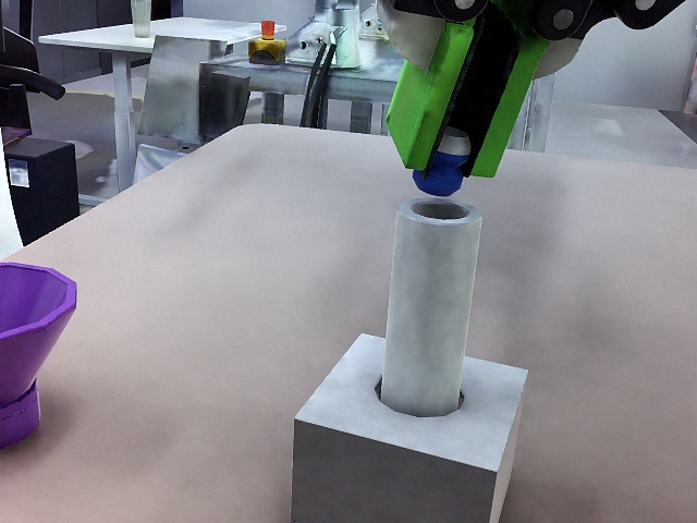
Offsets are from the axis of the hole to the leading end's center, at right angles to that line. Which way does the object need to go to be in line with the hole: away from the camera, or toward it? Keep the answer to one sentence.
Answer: It needs to go toward the camera.
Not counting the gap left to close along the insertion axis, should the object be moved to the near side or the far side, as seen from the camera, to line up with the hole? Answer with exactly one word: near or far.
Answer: near
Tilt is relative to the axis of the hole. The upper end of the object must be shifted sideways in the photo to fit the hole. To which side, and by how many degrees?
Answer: Left, 9°
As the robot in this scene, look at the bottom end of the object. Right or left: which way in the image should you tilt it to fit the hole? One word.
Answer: right
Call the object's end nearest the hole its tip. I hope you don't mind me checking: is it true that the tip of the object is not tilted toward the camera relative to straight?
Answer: Yes
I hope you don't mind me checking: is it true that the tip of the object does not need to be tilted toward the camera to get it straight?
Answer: No
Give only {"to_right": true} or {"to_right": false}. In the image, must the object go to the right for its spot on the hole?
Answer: {"to_right": true}
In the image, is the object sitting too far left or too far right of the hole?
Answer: Left
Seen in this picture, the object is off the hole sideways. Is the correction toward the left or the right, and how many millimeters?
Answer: Toward the right, 2.0 mm
